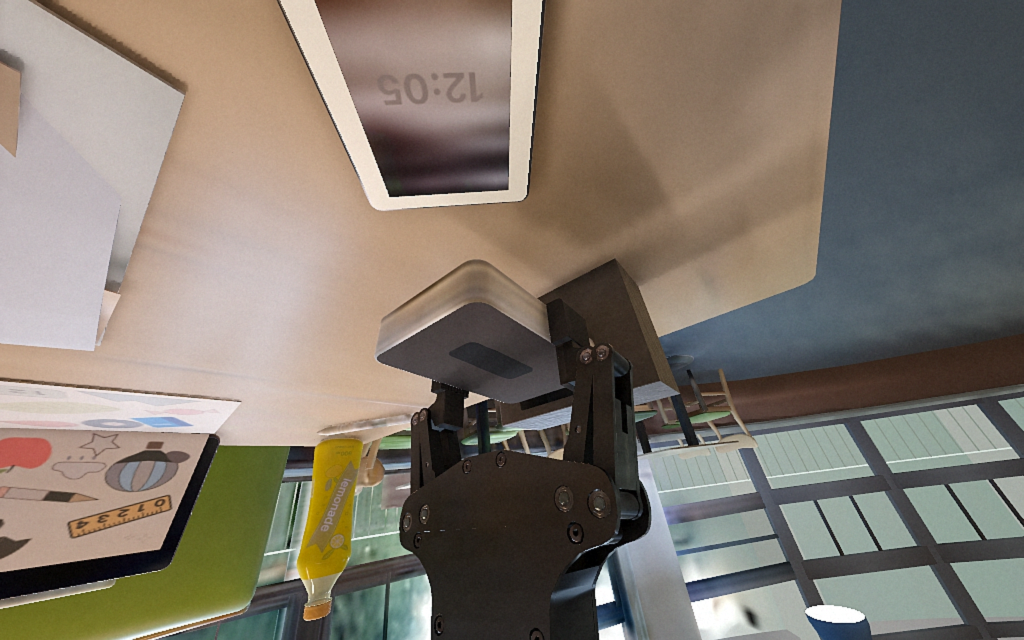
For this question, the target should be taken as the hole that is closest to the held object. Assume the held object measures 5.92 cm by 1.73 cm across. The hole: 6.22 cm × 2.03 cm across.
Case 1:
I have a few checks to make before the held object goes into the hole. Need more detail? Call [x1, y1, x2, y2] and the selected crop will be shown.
[400, 180, 690, 470]
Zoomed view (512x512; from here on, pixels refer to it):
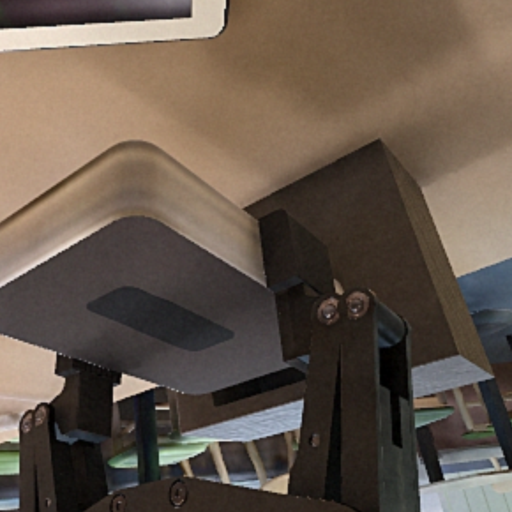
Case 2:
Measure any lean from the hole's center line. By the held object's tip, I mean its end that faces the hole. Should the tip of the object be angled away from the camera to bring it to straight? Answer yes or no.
yes
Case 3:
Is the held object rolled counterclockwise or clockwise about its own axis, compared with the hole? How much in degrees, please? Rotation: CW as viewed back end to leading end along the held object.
0°
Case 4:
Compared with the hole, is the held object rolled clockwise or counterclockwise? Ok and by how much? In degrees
0°
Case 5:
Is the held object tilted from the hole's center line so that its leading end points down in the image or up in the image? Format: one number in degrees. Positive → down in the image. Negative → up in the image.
4
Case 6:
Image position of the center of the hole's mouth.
[285, 353]
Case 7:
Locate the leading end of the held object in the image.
[268, 346]
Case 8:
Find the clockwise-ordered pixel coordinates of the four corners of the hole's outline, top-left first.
[206, 351], [366, 291], [386, 355], [213, 407]
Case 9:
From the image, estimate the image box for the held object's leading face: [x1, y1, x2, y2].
[198, 291, 354, 396]
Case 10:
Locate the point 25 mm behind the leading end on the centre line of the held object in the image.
[219, 323]
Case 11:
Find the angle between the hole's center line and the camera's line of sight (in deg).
31
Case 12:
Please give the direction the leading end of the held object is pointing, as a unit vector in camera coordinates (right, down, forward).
[0.62, 0.38, 0.68]
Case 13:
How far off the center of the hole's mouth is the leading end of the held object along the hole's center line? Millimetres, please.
11.0 mm
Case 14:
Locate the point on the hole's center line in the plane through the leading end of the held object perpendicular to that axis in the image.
[268, 346]
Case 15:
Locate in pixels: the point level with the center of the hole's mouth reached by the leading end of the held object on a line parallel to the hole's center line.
[285, 352]
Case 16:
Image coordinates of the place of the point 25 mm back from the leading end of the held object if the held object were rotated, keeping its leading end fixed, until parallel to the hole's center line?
[220, 330]
